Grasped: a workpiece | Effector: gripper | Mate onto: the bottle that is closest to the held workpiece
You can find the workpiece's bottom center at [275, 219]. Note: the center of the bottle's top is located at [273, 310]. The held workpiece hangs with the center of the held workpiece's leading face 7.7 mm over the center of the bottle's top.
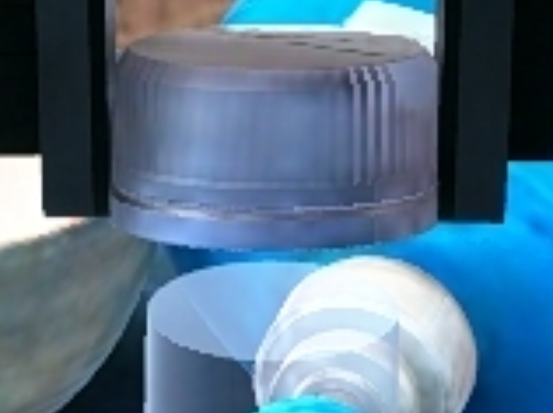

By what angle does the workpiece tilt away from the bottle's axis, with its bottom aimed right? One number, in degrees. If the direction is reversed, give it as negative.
0
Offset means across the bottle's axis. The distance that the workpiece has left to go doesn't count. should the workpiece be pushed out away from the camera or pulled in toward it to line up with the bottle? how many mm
pulled in toward the camera, 5 mm
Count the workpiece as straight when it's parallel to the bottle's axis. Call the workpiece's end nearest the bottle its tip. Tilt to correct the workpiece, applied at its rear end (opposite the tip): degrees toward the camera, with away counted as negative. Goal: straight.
11°
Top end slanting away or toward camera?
away
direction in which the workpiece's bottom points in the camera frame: [0.00, 0.98, 0.21]
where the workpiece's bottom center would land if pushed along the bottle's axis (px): [274, 290]
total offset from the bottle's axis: 5 mm
